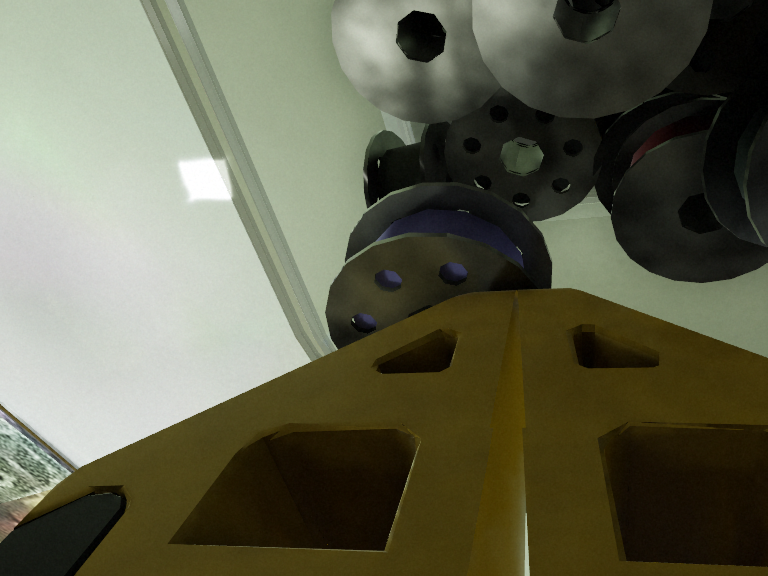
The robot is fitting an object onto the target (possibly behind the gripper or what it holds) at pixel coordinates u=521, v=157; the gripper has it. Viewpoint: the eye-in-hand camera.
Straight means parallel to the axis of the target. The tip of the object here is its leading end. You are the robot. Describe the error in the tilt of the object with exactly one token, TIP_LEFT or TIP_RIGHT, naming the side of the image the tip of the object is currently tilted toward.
TIP_LEFT

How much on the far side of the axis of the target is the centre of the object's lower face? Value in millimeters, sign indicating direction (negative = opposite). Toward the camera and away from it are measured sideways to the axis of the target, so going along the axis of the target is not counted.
-2.1

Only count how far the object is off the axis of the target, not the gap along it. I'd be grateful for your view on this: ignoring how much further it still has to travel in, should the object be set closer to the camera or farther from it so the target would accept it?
farther

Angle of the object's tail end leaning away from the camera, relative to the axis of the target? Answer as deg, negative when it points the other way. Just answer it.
-1
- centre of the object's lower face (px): (446, 271)
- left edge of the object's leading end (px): (346, 249)
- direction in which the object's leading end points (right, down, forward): [0.18, -0.63, 0.76]
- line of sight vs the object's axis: 38°

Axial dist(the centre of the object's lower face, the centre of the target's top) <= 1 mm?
no
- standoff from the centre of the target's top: 29.7 mm
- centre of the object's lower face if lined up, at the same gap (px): (488, 299)
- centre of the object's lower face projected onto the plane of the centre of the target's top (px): (489, 134)
